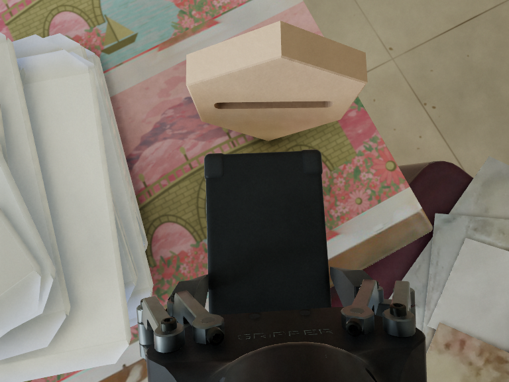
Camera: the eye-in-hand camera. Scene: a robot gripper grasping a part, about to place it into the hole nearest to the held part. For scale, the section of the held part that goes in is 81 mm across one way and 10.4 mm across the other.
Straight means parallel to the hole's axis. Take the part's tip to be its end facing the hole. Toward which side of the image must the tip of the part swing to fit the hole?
Right
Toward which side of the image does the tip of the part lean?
Left
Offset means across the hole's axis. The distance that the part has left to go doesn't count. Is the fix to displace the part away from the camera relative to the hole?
No
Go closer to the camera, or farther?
Closer.
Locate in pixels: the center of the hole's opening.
(273, 105)
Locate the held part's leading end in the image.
(262, 151)
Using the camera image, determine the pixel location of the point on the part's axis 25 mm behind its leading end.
(264, 187)
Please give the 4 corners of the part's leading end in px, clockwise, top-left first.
(205, 152), (319, 147), (317, 150), (206, 155)
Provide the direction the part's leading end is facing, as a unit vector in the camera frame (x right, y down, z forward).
[-0.05, -0.99, 0.15]
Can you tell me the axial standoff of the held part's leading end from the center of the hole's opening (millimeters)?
31 mm
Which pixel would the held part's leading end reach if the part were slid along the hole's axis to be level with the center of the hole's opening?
(261, 109)
